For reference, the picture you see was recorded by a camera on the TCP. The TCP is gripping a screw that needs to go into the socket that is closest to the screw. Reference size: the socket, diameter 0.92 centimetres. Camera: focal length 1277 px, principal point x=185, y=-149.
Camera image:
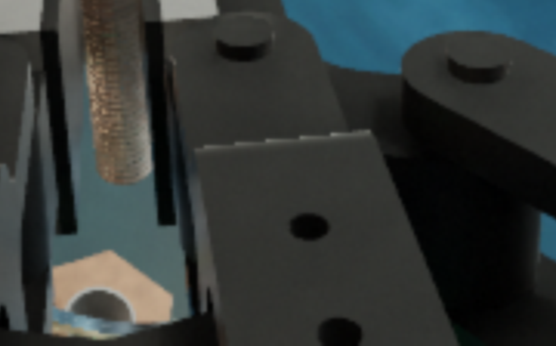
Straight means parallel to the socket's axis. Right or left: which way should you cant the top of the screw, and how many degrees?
Right, 11.4 degrees

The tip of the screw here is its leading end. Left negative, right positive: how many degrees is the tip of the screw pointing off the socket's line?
11.4°

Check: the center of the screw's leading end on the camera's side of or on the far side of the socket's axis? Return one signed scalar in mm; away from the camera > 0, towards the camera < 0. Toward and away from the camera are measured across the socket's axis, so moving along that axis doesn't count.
5

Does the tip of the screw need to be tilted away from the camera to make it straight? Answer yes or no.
yes

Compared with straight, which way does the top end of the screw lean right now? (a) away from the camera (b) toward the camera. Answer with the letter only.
a

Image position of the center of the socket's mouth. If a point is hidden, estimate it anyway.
x=100, y=319

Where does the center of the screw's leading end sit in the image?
x=125, y=167

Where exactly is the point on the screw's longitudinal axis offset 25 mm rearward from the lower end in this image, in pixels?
x=114, y=27

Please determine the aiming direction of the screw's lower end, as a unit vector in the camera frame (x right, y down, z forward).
[0.03, 0.82, 0.58]

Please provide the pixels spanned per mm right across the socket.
7.0

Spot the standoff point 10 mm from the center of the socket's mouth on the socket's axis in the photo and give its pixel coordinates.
x=108, y=281

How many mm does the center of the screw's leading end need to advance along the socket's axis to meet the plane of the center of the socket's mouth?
30 mm

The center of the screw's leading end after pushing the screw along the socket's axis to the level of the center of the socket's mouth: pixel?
x=99, y=289
